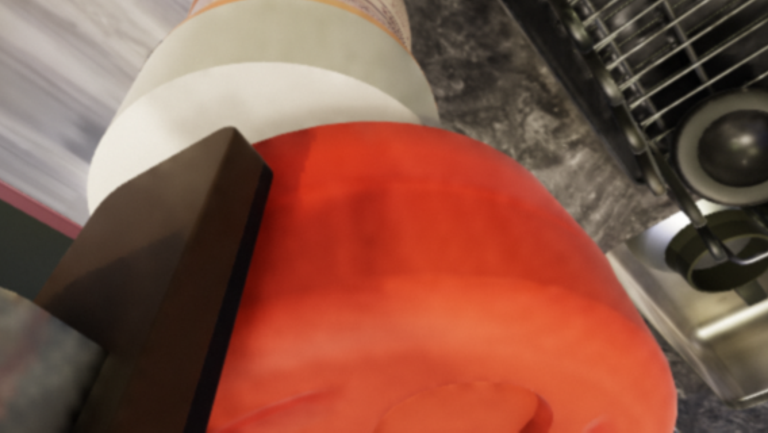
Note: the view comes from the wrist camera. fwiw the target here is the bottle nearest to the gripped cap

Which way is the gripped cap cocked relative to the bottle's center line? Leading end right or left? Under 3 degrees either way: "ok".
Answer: Left
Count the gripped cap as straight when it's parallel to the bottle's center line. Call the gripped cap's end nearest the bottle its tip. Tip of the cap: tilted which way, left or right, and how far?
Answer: 4° to the left
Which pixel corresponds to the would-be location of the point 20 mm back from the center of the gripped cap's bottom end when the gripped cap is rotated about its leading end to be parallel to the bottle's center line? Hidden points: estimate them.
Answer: [361, 415]
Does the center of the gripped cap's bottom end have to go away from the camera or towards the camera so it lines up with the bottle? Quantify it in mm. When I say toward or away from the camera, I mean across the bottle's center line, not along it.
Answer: Towards, 6.8 mm
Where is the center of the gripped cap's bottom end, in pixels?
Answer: [355, 304]
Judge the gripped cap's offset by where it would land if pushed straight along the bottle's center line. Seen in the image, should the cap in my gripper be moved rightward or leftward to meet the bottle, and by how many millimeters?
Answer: Leftward, 14.3 mm
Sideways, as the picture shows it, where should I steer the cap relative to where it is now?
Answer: Further left
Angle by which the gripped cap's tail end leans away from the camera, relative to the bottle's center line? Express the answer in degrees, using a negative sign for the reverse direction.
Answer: -3
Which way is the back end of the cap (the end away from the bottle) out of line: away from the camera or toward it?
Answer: Toward it
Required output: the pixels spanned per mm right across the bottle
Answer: 5.4
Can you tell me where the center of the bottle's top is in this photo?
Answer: [278, 229]
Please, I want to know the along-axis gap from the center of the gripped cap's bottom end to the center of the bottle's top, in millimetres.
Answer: 11.8 mm
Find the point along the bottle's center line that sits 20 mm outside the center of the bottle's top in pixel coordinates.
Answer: [267, 315]
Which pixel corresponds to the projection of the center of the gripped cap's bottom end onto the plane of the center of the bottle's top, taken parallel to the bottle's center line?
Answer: [352, 257]
